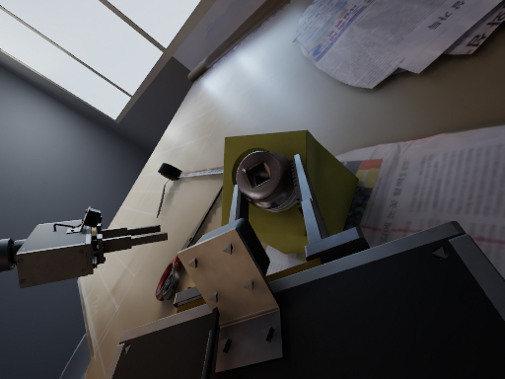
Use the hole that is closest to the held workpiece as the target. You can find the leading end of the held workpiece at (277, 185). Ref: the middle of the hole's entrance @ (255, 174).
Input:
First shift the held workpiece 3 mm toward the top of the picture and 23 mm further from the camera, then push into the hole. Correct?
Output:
Not yet. Swing the held workpiece's rear end 4° toward the bottom of the picture and 3° nearer to the camera, pivoting on its leading end. Then make that move, and push it straight in.
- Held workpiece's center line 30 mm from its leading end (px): (262, 177)
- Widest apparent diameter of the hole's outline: 54 px
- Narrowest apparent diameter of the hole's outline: 48 px
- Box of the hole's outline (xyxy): [231, 147, 280, 200]
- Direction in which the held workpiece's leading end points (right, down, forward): [0.43, 0.17, 0.89]
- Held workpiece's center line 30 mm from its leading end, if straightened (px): (263, 181)
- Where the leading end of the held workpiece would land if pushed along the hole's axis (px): (278, 185)
